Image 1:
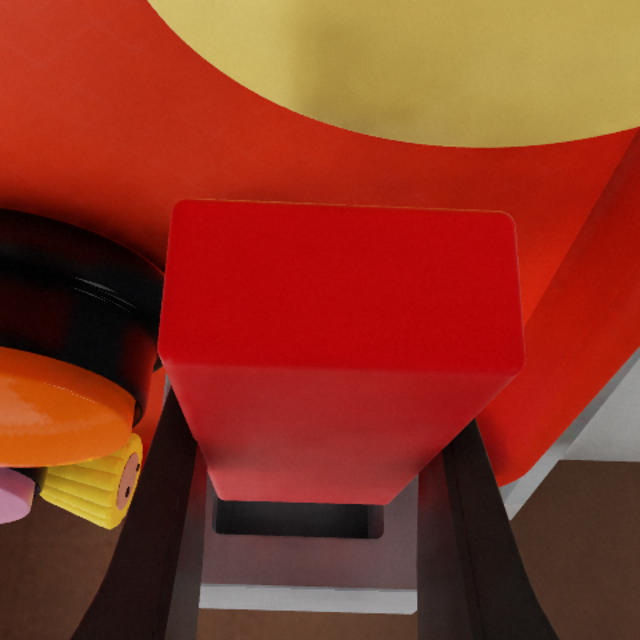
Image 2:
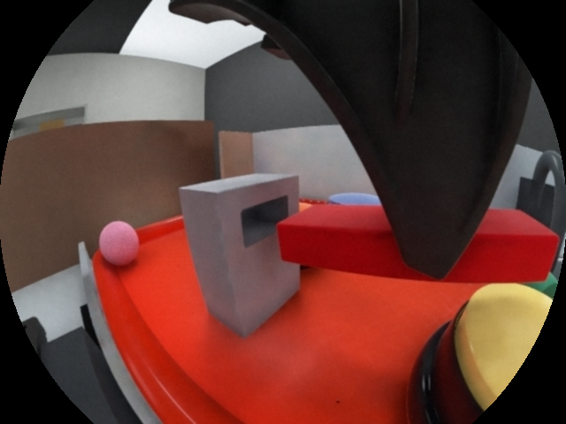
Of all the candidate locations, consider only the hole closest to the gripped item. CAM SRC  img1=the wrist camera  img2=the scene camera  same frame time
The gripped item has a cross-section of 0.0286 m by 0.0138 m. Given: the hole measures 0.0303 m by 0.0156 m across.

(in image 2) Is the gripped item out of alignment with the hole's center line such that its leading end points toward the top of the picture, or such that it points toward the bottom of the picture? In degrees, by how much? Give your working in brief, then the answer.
Leading end at (298, 229)
50 mm back along its center line: (438, 238)
If it were straight, that would be at (435, 256)
The difference has a component of 17.7 px toward the top of the picture
At about 3.28 px/mm, that's 17.7 / 3.28 = 5.4 mm
Its back end leans asin(5.4 / 50) = 6° that way, so its leading end points toward the bottom of the picture
Final answer: Down, 6 degrees

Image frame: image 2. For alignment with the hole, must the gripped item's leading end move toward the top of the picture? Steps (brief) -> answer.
Leading end at (298, 229), hole at (268, 219)
Gap along the axis ≈ 15.1 mm
Pushed straight in, it lands at (268, 222)
Its miss has a component of 3.4 px toward the bottom of the picture
Scale that way ≈ 2.35 px/mm
Offset = 3.4 / 2.35 = 1.4 mm
Final answer: Yes

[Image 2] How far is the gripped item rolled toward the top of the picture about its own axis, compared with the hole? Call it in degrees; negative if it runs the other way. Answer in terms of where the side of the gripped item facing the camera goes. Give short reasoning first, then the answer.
Across its leading end, its midline runs from (296, 211) to (300, 245)
Matched to the hole, that would run from (296, 211) to (300, 245)
So it's rolled about 0°
Final answer: 0

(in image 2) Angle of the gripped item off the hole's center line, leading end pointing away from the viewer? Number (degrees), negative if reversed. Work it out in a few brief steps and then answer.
Leading end at (298, 229)
50 mm back along its center line: (438, 238)
If it were straight, that would be at (435, 256)
The difference has a component of 0.6 px toward the viewer
At about 0.6 px/mm, that's 0.6 / 0.6 = 1.0 mm
Its back end leans asin(1.0 / 50) = 1° that way, so its leading end points away from the viewer
Final answer: 1

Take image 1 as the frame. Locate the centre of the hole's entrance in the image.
(299, 490)

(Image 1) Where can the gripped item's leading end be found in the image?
(305, 459)

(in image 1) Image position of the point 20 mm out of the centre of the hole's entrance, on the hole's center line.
(306, 461)

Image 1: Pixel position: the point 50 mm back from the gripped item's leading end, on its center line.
(320, 392)

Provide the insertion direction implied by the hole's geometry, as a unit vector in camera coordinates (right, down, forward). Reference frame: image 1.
[-0.08, 0.53, 0.84]

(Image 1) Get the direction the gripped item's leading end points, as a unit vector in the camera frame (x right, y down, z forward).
[-0.05, 0.44, 0.90]

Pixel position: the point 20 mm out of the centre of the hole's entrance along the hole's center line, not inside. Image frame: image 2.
(310, 227)

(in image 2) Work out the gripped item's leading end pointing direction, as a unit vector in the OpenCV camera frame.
[-0.82, -0.03, 0.57]

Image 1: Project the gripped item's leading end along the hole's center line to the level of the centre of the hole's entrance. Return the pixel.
(300, 481)

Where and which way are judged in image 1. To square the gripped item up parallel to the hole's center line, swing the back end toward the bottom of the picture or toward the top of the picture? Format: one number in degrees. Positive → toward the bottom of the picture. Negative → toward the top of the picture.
-6
